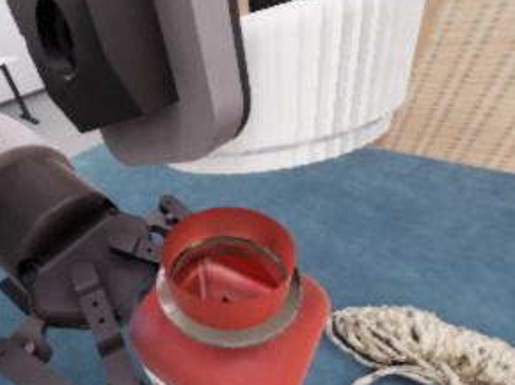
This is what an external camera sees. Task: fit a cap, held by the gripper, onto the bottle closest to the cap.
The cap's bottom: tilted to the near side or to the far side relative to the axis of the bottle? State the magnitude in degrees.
Near side, 10°

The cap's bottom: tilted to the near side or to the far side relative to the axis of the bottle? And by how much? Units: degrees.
Near side, 10°

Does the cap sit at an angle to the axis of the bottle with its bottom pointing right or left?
Right

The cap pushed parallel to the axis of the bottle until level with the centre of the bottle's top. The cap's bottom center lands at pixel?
(248, 273)

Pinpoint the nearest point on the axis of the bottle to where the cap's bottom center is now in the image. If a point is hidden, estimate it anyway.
(222, 141)

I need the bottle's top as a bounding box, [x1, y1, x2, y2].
[156, 228, 303, 345]

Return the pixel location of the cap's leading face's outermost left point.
(163, 151)

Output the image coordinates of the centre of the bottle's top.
(224, 276)

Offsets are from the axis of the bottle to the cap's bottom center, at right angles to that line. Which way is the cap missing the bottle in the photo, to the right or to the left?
It's missing it to the right.

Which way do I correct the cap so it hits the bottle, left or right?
left

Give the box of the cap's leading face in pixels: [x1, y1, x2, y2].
[160, 108, 389, 176]

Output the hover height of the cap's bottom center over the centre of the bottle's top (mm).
42.6 mm

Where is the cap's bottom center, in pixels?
(259, 135)
